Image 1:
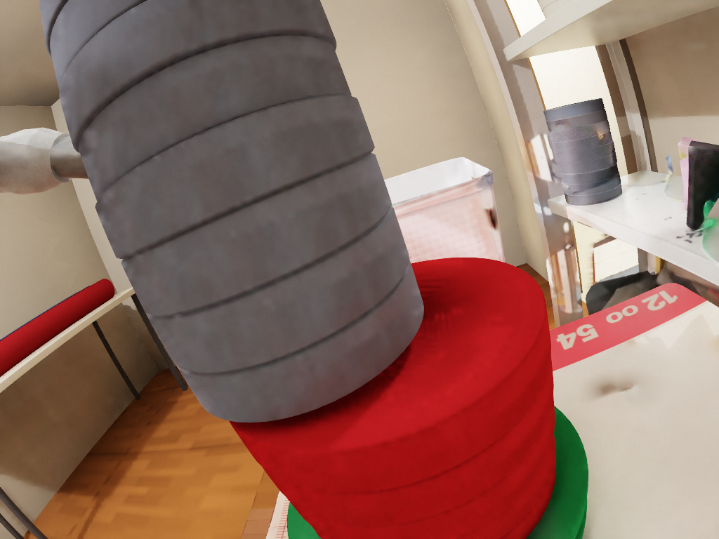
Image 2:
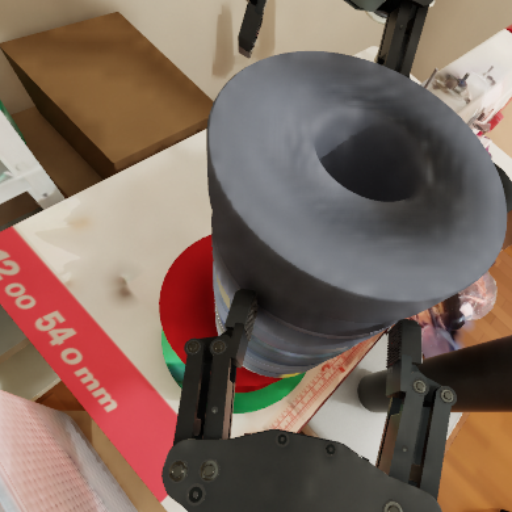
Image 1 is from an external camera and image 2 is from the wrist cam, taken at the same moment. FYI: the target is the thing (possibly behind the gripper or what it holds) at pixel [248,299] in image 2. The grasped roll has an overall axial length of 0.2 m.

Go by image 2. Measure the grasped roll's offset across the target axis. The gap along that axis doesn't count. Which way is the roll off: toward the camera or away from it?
Toward the camera, 7.0 mm.
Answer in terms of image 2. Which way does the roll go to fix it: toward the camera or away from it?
Away from the camera, 7.0 mm.
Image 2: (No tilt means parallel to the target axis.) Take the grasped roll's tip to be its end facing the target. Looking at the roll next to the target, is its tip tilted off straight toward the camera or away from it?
Its tip is tilted off toward the camera.
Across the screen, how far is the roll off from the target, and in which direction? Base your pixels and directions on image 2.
34.1 mm to the right
